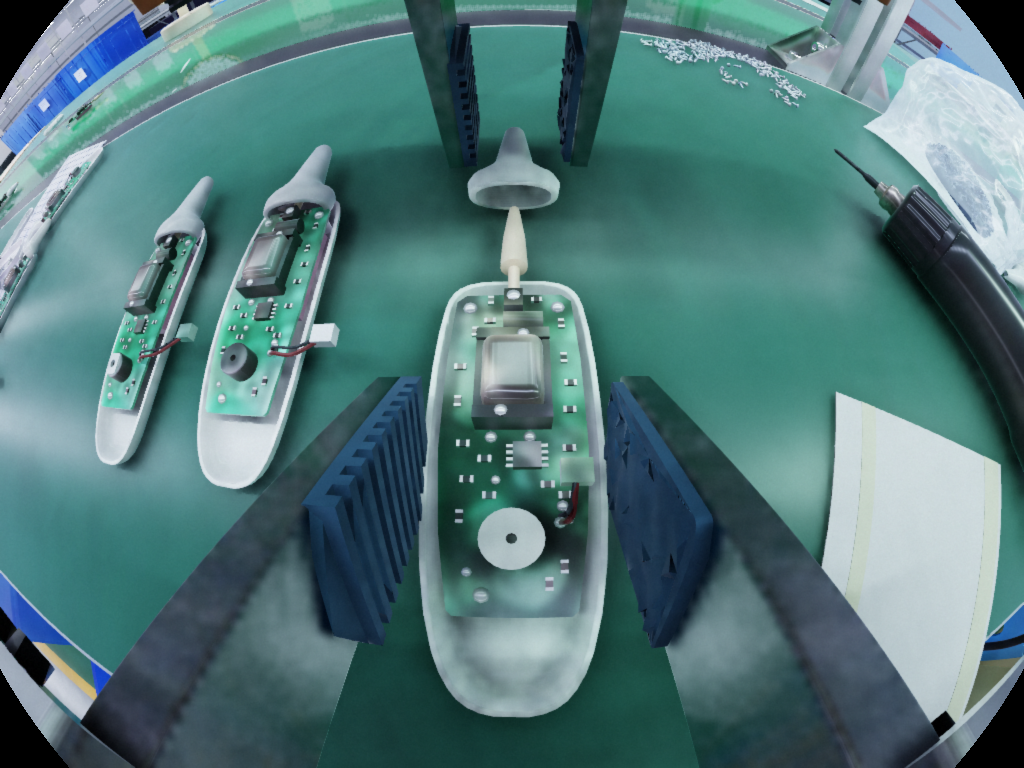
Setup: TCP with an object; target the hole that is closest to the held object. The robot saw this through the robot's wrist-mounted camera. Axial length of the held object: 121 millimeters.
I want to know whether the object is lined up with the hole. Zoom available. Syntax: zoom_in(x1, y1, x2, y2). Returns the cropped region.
zoom_in(440, 170, 570, 300)
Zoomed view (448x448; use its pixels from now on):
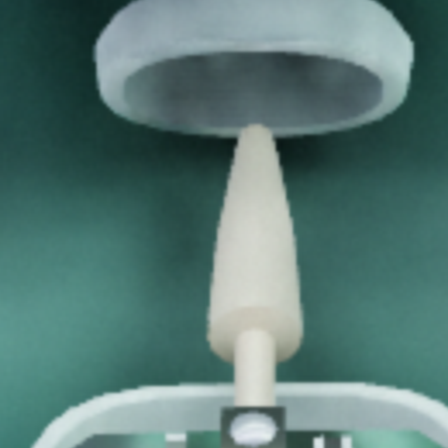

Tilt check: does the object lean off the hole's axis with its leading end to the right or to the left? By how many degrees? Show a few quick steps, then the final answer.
Leading end at (255, 136)
30 mm back along its center line: (254, 392)
If it were straight, that would be at (250, 430)
The difference has a component of 2.8 px to the right
At about 14.16 px/mm, that's 2.8 / 14.16 = 0.2 mm
Its rear end leans asin(0.2 / 30) = 0° that way
Final answer: 0°

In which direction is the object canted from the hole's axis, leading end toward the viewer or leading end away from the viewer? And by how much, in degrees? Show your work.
If it were straight, the object would be seen about 45° from end-on
It's seen about 36° from end-on
Its rear end leans 45 - 36 = 9° toward the viewer, so its leading end points away from the viewer
Final answer: 9° away

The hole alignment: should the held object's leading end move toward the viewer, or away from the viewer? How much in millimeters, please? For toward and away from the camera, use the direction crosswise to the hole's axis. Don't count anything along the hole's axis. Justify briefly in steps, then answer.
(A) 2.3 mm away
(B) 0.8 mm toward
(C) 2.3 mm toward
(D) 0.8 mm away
Leading end at (255, 136), hole at (253, 90)
Gap along the axis ≈ 3.5 mm
Pushed straight in, it lands at (256, 109)
Its miss has a component of 18.9 px away from the viewer
Scale that way ≈ 8.32 px/mm
Offset = 18.9 / 8.32 = 2.3 mm
Final answer: C

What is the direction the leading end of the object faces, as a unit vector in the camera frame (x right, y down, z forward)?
[0.01, -0.88, 0.48]

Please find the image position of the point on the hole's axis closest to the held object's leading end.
(252, 117)

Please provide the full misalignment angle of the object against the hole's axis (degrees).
8
